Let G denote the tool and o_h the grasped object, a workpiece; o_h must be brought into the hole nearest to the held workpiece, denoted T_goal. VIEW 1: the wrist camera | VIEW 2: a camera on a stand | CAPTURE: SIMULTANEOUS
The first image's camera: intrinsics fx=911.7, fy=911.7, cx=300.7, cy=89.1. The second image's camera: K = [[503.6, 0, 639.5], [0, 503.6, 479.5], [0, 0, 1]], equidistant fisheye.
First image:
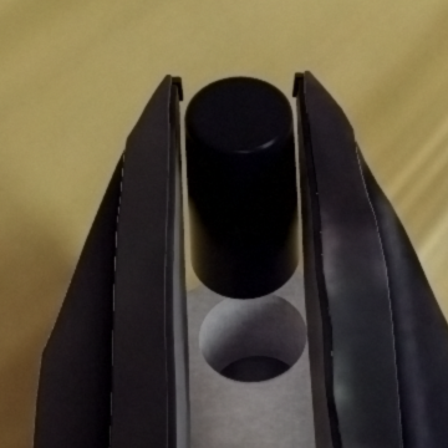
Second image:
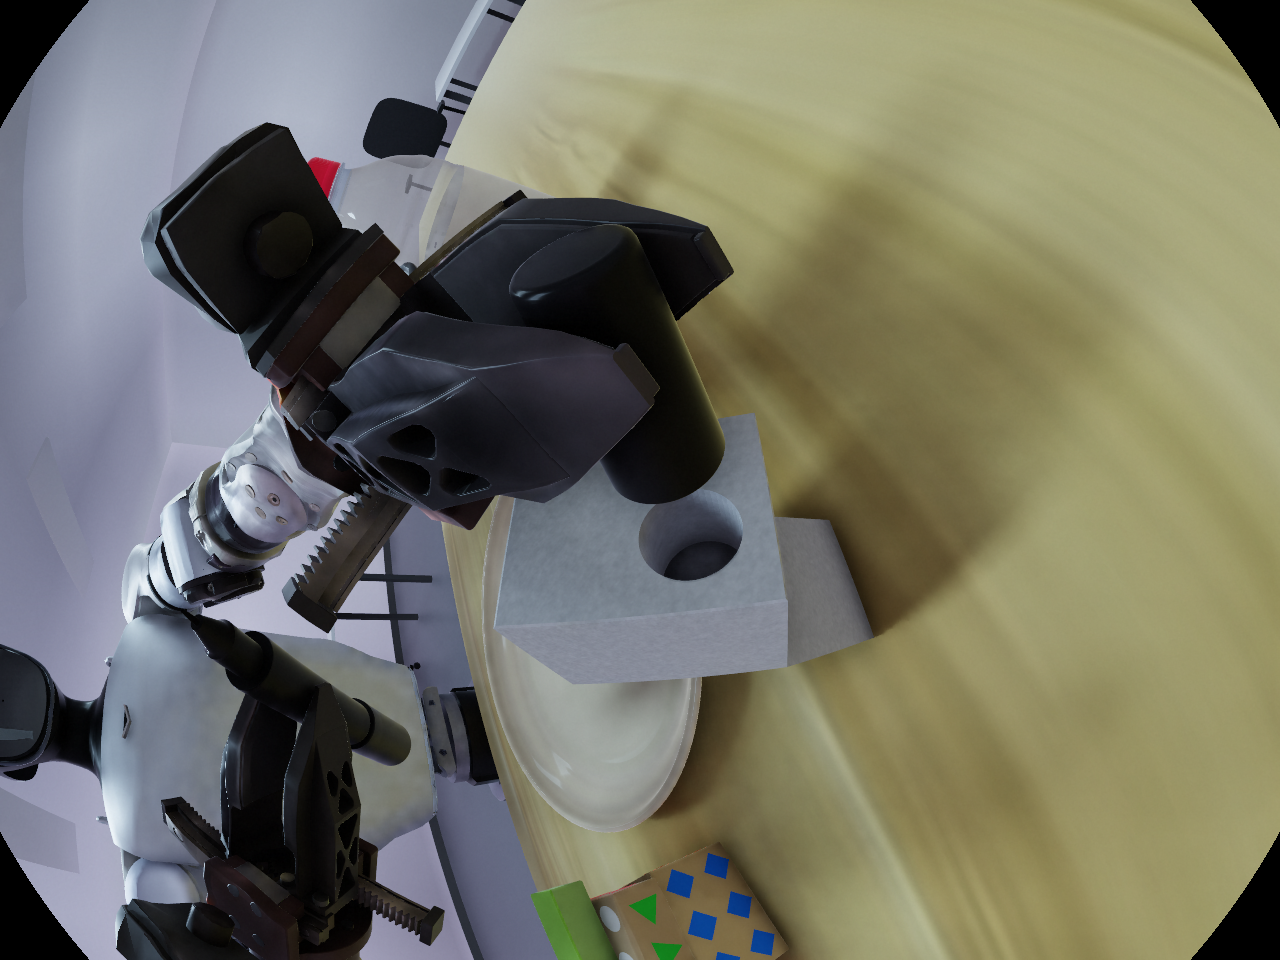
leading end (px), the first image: [245, 253]
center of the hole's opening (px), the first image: [252, 334]
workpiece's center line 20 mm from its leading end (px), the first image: [241, 165]
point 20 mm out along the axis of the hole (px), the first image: [247, 253]
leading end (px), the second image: [666, 455]
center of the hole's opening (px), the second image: [689, 532]
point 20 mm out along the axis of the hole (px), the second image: [663, 456]
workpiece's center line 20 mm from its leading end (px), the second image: [608, 336]
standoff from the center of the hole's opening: 19.8 mm
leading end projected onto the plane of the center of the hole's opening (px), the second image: [692, 531]
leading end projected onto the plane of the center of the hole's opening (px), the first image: [250, 334]

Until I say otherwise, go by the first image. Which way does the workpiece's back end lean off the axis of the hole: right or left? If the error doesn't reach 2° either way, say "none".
none

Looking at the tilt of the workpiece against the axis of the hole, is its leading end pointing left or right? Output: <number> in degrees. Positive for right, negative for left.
-1

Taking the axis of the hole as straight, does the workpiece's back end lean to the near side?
yes
